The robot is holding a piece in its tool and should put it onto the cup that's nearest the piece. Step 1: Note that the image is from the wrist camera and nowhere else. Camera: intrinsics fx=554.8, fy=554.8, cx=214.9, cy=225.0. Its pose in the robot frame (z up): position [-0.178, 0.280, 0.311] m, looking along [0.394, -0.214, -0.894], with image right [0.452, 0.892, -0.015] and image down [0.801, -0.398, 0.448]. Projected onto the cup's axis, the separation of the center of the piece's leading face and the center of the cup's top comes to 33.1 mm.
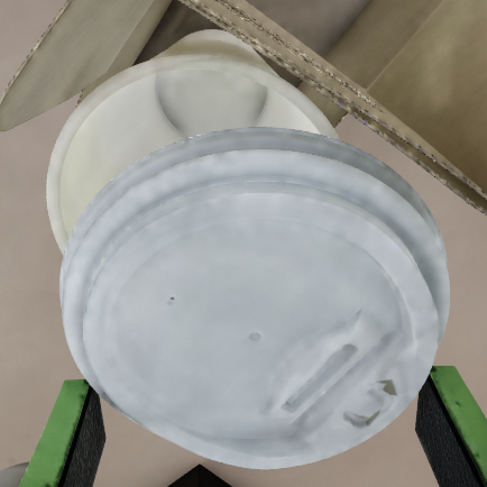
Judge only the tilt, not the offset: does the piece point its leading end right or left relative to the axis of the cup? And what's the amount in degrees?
1° left
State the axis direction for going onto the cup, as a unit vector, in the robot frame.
[0.00, 0.00, -1.00]
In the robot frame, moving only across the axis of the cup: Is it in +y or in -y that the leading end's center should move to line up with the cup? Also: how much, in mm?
8 mm -y
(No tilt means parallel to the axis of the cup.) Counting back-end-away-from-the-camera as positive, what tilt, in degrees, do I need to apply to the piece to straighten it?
-5 degrees
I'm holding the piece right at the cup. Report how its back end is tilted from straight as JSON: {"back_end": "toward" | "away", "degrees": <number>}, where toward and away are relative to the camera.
{"back_end": "away", "degrees": 5}
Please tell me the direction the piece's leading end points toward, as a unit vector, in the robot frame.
[-0.08, 0.03, -1.00]
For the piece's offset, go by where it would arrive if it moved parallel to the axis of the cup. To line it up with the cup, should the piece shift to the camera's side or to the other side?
the camera's side
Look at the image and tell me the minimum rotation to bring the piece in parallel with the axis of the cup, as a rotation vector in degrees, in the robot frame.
[-2, -5, 0]
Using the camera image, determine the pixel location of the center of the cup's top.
x=201, y=214
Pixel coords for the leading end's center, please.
x=252, y=307
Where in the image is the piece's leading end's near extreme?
x=258, y=126
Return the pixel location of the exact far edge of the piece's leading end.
x=247, y=432
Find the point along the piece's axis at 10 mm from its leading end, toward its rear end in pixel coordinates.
x=254, y=335
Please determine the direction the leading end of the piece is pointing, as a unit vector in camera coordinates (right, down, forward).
[0.00, -0.52, 0.85]
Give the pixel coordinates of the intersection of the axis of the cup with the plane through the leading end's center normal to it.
x=196, y=274
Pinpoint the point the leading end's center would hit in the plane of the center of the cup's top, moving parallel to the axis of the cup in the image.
x=247, y=242
